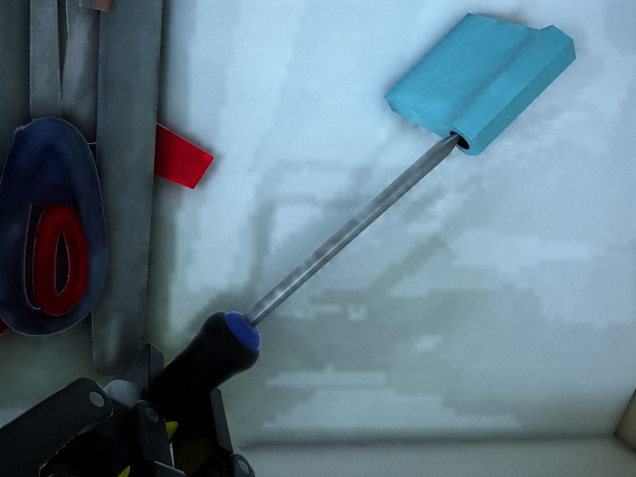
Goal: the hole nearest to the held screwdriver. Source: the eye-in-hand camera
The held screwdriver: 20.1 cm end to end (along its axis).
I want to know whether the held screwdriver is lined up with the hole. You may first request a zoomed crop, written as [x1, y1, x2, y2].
[400, 90, 500, 190]
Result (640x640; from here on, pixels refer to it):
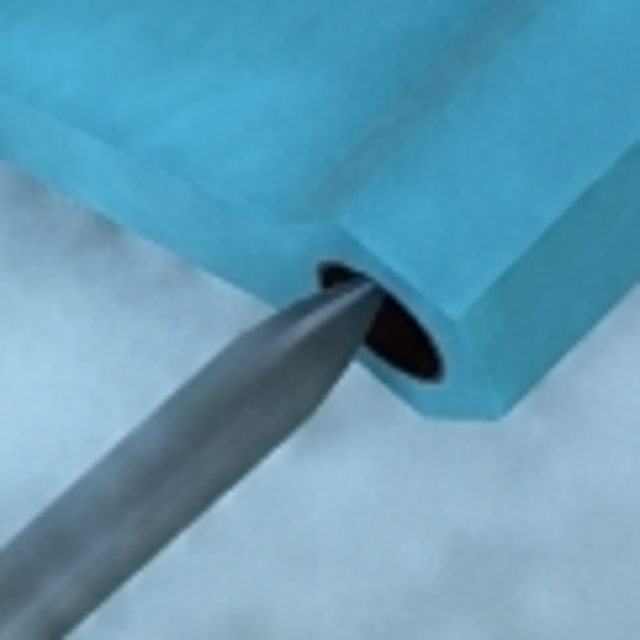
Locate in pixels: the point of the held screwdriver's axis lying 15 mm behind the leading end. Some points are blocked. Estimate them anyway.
[174, 471]
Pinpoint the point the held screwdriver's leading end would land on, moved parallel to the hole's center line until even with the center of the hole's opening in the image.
[379, 281]
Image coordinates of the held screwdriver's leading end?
[375, 285]
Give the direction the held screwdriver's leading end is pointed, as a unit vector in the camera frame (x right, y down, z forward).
[0.73, -0.68, -0.06]
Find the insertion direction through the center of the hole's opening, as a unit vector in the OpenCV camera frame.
[0.71, -0.70, 0.01]
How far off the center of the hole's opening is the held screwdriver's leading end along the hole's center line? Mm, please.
0 mm
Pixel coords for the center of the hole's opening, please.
[380, 322]
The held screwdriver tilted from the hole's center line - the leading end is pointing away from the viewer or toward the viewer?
Toward
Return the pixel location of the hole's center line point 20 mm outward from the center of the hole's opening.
[132, 570]
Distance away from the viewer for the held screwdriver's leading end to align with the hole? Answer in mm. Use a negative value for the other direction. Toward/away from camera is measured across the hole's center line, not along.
5
